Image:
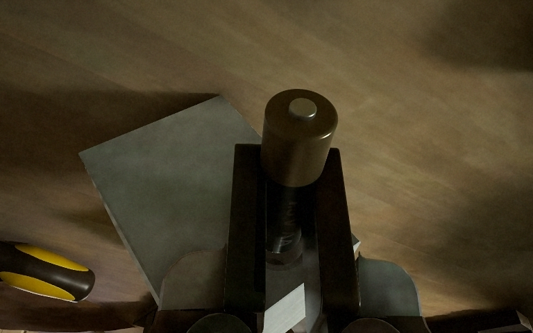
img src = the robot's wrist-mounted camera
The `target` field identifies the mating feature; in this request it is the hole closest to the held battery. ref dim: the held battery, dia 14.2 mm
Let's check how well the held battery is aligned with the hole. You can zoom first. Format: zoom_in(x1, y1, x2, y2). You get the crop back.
zoom_in(180, 100, 370, 290)
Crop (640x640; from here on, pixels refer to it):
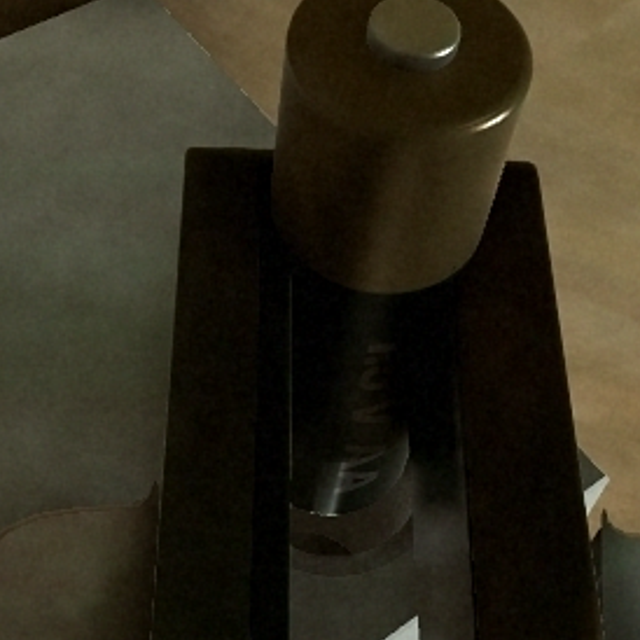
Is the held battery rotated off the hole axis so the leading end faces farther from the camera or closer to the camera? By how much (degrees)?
1° farther
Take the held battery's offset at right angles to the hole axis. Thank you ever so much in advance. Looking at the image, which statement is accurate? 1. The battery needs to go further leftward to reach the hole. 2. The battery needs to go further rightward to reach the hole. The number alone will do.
2
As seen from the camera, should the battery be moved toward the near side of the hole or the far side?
near
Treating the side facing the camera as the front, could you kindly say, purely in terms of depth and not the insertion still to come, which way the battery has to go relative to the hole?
Toward the front
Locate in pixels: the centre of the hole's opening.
(330, 470)
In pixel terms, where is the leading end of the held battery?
(325, 445)
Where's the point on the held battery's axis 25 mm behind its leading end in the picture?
(360, 283)
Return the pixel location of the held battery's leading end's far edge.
(340, 377)
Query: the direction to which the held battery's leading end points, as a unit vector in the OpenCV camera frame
[-0.08, 0.61, 0.79]
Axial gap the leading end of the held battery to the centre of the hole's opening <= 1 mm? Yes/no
Yes
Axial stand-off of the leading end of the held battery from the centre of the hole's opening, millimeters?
0.7 mm
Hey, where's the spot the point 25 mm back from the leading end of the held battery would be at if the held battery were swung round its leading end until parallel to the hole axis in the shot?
(360, 279)
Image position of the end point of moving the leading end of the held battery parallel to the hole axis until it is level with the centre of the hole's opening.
(324, 449)
